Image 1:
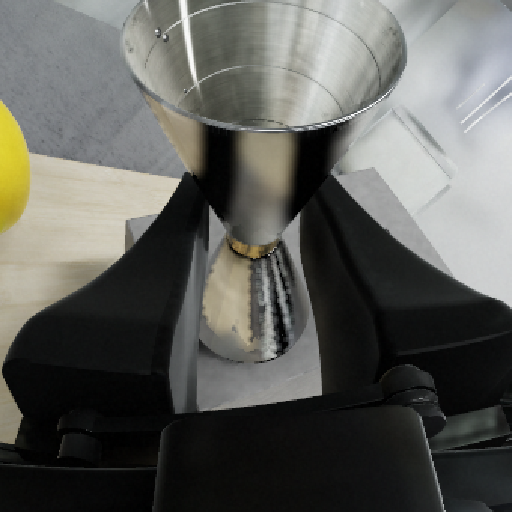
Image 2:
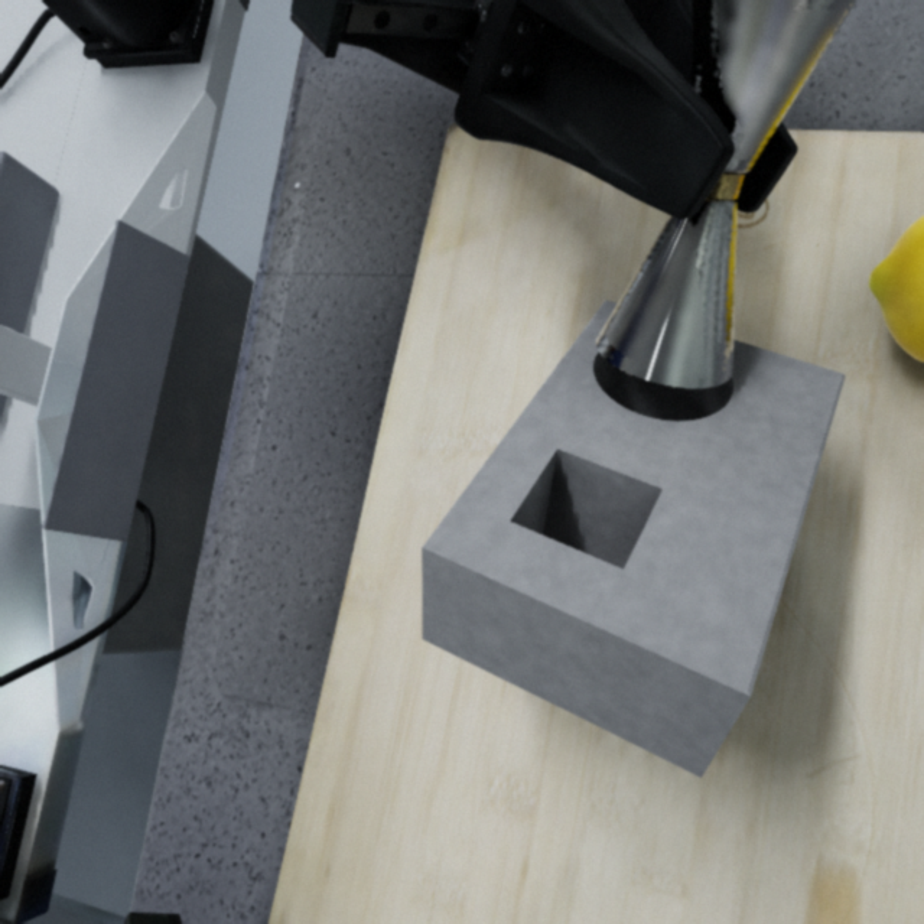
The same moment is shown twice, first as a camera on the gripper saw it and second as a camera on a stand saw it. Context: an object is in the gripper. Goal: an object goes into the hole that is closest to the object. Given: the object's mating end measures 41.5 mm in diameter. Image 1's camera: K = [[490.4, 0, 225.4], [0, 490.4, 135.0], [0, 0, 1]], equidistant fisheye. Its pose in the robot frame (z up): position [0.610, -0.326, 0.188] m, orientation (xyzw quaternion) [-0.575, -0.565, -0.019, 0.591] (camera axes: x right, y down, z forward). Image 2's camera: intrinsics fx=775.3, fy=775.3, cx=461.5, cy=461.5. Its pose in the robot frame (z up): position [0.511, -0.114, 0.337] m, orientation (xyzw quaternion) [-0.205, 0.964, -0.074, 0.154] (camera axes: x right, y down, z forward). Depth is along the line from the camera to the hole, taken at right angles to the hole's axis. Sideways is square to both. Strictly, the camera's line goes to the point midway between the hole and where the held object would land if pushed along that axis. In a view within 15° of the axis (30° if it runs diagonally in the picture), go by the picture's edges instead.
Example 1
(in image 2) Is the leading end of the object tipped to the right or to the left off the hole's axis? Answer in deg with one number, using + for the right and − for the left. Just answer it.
-1
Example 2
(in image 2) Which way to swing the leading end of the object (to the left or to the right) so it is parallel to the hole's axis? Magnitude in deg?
1° right
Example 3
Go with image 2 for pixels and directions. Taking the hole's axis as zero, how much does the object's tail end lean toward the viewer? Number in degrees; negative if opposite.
-12
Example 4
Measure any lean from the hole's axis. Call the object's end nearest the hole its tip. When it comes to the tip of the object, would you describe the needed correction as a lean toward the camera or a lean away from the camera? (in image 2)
Away
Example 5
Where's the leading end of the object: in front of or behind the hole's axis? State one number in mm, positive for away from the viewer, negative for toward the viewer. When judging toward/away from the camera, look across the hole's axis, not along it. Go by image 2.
+1.4
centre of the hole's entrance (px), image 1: [246, 308]
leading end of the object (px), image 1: [249, 305]
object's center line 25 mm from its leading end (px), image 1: [251, 274]
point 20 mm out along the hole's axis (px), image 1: [260, 280]
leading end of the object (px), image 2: [663, 355]
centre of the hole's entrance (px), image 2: [662, 374]
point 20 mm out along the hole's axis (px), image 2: [677, 320]
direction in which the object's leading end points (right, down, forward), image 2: [-0.13, 0.83, 0.55]
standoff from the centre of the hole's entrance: 5.8 mm
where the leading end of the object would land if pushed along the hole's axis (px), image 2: [659, 370]
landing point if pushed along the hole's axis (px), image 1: [245, 313]
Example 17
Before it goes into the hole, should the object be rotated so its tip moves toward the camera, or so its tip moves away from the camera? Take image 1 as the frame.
It should be rotated so its tip moves toward the camera.
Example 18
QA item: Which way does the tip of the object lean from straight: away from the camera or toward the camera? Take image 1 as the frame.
The tip leans 10° away from the camera.
